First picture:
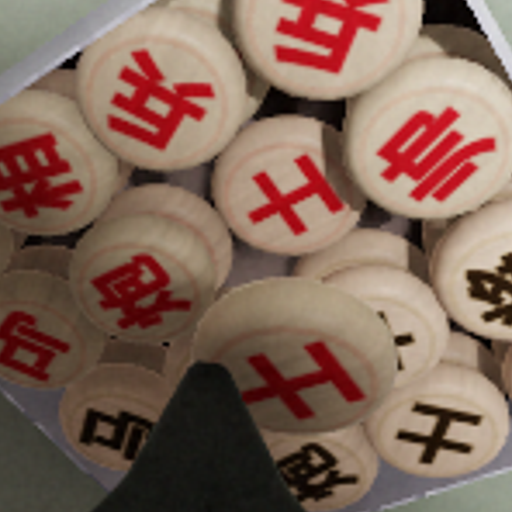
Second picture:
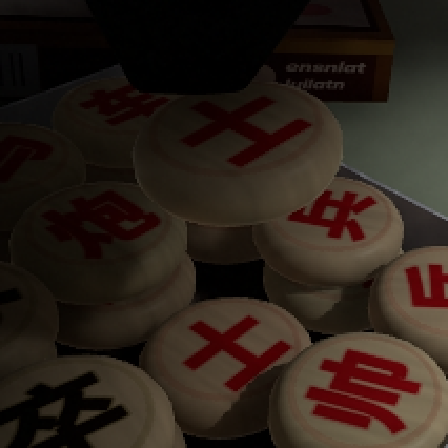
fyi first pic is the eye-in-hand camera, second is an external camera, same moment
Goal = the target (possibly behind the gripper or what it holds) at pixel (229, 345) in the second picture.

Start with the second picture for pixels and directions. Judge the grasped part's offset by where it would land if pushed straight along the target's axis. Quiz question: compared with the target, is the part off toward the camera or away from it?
Toward it
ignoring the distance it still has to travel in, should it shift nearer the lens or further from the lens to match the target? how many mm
further from the lens, 2.2 mm
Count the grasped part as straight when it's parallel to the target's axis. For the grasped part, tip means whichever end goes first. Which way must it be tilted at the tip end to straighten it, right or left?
left
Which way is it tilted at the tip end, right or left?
right
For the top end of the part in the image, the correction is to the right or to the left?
right
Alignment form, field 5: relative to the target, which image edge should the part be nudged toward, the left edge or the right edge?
Left edge
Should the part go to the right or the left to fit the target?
It should go to the left.
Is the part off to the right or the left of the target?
It's off to the right.
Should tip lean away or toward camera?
toward
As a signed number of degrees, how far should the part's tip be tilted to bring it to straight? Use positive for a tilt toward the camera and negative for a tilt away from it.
+1.7°
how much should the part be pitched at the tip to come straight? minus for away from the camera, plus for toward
+1.7°
